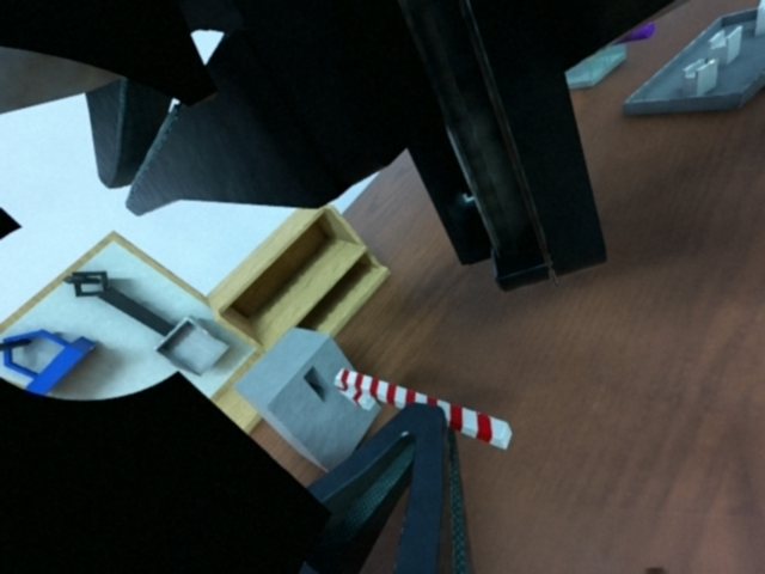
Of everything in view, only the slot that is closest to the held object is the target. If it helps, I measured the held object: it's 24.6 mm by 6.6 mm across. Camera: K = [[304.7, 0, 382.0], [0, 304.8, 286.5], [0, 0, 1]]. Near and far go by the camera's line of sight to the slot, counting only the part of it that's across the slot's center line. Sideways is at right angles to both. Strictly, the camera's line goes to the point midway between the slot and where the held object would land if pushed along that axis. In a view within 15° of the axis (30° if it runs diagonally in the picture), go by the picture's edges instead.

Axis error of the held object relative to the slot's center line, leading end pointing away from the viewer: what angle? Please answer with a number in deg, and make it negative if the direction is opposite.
1
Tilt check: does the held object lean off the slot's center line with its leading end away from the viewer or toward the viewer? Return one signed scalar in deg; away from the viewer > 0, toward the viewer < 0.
1
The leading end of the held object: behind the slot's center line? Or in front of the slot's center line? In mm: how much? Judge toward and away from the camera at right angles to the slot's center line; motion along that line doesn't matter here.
In front, 12.2 mm
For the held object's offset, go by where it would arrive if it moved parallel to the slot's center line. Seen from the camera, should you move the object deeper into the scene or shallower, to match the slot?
Deeper
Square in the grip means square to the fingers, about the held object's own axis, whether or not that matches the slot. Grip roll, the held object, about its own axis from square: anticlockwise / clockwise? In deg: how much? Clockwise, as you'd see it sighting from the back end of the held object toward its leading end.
Anticlockwise, 1 degree
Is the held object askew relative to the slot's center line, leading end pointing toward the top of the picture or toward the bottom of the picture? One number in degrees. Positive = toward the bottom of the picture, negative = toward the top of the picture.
-1
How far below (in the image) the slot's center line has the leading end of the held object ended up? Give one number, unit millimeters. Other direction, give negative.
-5.3
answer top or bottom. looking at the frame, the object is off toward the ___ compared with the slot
top
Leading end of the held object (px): (340, 383)
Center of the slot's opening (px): (319, 385)
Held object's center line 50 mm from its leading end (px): (407, 409)
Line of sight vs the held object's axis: 41 degrees
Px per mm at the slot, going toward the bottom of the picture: 1.6
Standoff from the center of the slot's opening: 33.0 mm
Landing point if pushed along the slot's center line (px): (308, 371)
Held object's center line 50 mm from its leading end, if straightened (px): (409, 408)
